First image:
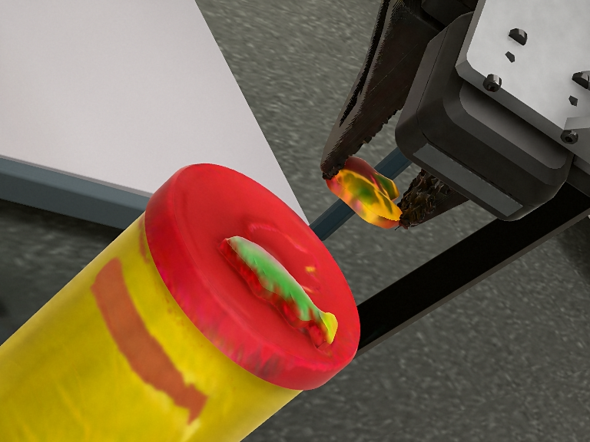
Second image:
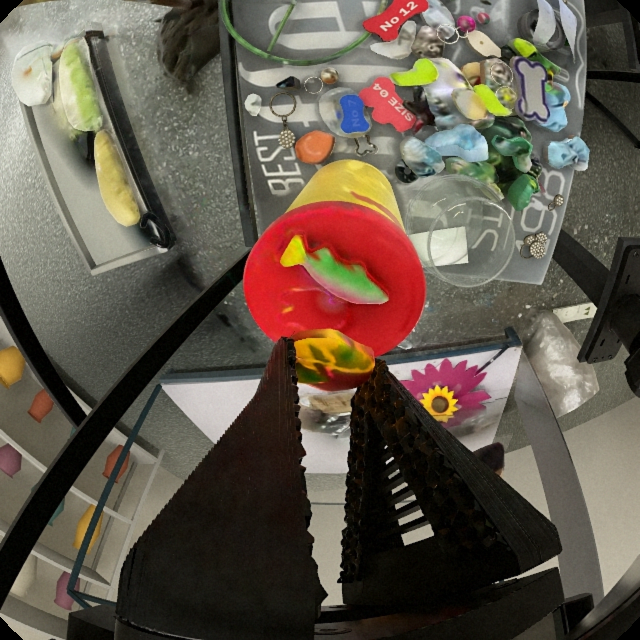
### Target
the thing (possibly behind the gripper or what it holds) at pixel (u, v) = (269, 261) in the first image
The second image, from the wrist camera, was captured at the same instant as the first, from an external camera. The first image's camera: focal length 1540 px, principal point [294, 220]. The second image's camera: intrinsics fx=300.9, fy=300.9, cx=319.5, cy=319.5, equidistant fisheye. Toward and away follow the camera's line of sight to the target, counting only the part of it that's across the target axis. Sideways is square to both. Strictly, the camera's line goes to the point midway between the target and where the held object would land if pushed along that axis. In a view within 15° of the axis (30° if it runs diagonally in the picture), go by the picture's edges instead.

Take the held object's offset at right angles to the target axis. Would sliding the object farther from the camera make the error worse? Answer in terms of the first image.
No

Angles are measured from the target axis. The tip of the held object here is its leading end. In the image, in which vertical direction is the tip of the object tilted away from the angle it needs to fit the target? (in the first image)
Down

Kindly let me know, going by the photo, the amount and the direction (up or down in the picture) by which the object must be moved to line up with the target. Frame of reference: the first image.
Up, 3.9 mm

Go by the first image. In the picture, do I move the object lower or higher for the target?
Move it higher in the picture.

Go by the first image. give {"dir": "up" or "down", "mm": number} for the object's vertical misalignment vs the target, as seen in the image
{"dir": "down", "mm": 3.9}

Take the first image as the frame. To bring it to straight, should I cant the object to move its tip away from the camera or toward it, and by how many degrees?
Tip toward the camera, 3°

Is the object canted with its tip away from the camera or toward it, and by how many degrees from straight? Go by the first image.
Tip away from the camera, 3°
